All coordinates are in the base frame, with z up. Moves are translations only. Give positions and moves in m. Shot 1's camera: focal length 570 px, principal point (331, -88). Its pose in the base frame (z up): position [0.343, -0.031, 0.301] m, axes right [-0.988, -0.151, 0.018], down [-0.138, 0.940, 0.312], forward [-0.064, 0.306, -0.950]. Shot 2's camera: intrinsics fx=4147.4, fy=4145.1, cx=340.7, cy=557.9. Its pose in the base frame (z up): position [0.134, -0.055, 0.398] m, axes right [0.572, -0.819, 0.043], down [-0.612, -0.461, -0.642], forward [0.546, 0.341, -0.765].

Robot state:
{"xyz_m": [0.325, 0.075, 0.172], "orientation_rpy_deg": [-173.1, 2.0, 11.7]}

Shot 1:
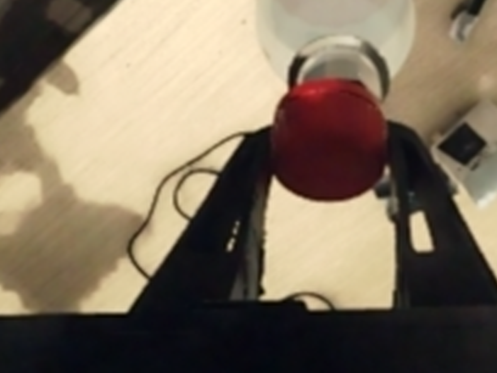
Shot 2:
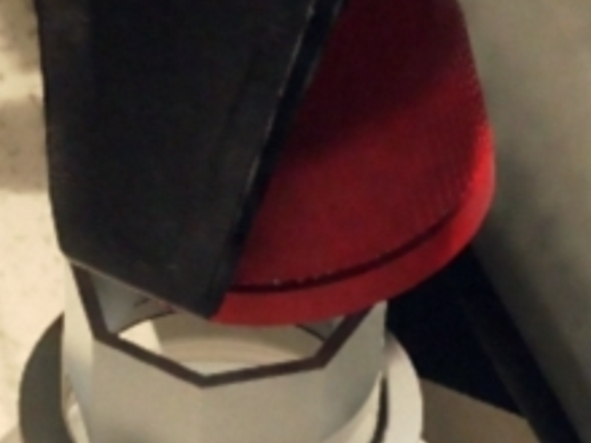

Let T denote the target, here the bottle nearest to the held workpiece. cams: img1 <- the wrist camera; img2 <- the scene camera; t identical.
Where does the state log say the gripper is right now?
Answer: [0.325, 0.075, 0.172]
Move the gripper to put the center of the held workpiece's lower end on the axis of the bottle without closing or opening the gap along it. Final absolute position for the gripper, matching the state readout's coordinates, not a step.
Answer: [0.321, 0.079, 0.172]
